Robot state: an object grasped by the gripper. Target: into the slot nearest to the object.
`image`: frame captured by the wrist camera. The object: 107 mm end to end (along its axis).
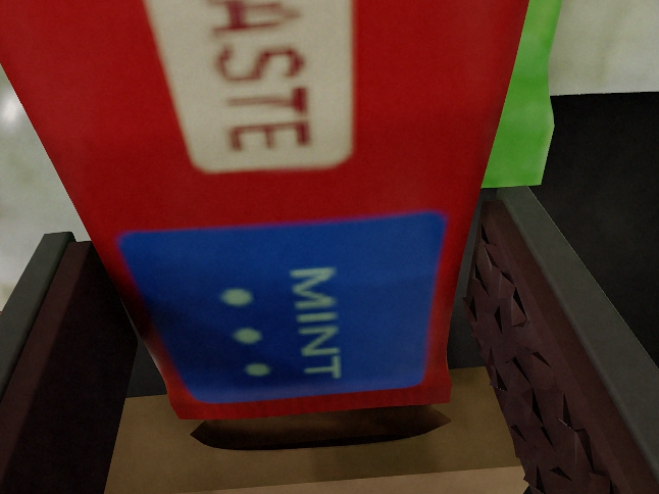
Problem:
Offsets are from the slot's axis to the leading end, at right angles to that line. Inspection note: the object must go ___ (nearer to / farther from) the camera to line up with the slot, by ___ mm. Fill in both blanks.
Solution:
Farther from, 2.0 mm
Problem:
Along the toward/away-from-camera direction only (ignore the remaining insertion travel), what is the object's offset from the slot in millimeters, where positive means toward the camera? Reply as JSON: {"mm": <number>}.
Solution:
{"mm": 2.0}
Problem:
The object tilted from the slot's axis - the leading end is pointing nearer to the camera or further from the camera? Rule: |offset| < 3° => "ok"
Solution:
ok
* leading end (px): (312, 410)
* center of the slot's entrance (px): (318, 426)
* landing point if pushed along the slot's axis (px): (316, 436)
